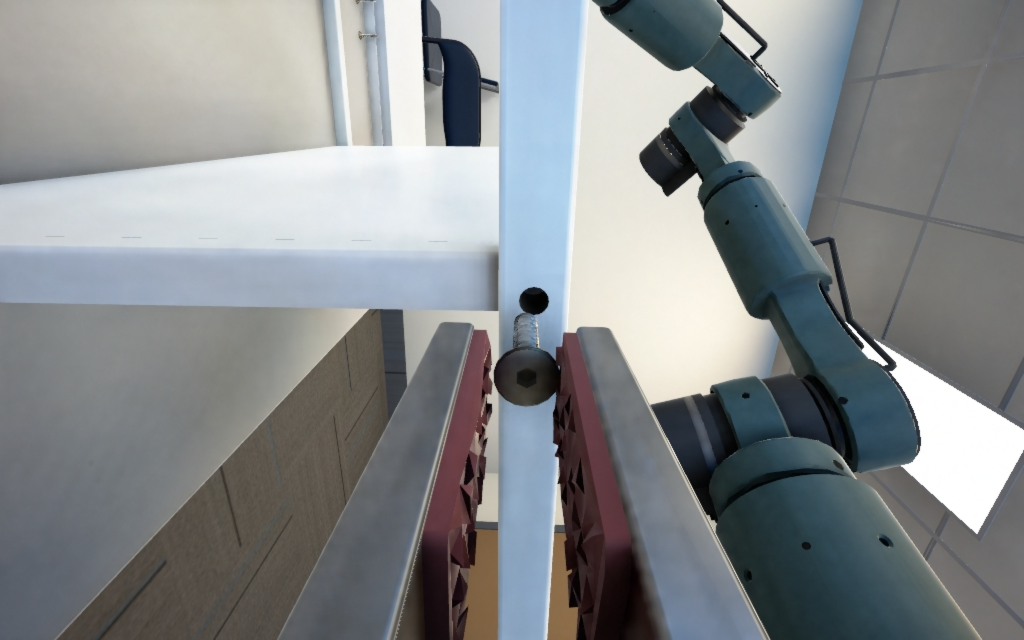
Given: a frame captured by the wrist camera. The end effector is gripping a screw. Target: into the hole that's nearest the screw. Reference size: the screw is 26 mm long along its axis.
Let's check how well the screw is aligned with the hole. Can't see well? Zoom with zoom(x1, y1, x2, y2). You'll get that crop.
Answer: zoom(440, 240, 620, 420)
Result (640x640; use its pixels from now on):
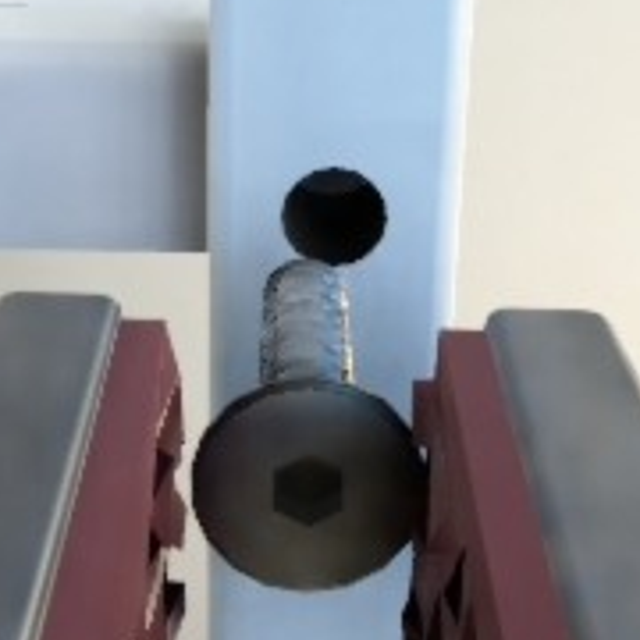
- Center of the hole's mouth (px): (334, 217)
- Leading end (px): (304, 293)
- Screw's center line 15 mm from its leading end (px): (306, 393)
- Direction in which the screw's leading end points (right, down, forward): [0.02, -0.33, 0.94]
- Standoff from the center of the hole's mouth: 4.8 mm
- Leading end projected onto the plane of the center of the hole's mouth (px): (304, 262)

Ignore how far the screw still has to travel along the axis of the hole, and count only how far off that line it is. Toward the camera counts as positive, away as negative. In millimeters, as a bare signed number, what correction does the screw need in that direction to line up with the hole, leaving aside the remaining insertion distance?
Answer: 2.9

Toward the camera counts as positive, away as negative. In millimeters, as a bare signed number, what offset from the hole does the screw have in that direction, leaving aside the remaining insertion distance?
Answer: -2.9

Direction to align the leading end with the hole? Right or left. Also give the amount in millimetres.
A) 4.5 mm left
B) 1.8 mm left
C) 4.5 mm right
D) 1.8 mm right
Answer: D

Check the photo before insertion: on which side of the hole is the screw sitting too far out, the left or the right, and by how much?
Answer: The left, 1.8 mm

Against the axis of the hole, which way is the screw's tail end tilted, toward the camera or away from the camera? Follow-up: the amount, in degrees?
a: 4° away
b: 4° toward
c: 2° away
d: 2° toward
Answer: b

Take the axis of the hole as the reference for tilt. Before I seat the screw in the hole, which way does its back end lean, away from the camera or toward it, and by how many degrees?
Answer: Toward the camera, by 4 degrees.
